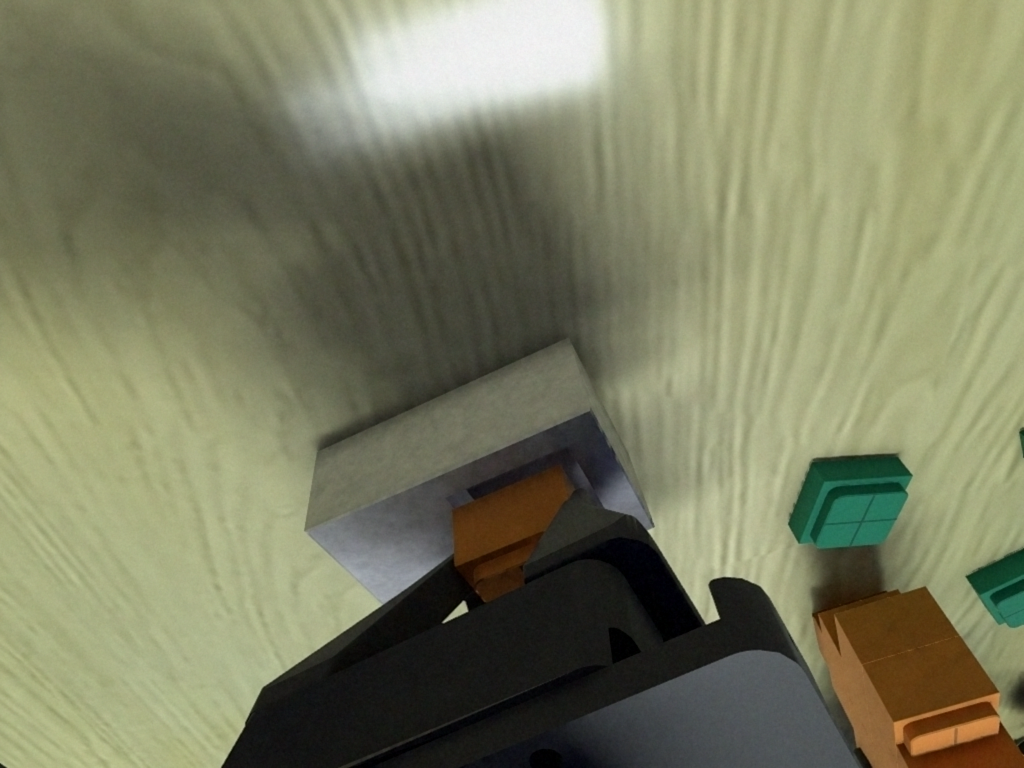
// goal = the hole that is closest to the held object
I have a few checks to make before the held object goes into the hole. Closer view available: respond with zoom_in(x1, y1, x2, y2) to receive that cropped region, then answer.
zoom_in(360, 280, 690, 610)
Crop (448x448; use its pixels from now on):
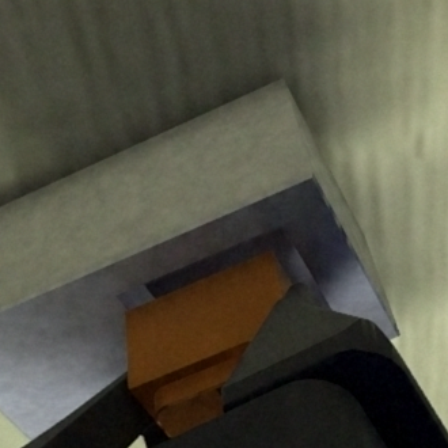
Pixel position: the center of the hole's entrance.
(235, 315)
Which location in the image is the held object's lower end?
(230, 330)
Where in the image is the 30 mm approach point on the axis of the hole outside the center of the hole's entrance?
(258, 442)
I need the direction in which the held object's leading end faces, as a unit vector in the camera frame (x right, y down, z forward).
[-0.11, -0.58, 0.81]
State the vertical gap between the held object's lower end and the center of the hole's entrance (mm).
1.7 mm
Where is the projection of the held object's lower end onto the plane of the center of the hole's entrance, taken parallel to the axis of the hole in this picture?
(229, 324)
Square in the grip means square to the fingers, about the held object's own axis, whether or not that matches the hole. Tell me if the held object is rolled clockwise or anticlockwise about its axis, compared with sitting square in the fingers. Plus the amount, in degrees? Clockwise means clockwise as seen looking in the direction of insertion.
clockwise, 5°
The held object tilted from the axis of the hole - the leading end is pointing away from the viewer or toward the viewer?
away
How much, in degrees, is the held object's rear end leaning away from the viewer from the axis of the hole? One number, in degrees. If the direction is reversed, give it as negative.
-2
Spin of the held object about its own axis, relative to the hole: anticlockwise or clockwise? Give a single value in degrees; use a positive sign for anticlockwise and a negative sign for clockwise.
0
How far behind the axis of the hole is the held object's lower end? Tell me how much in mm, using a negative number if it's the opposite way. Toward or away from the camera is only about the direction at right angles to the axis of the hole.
2.3
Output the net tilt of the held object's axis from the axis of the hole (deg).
2°
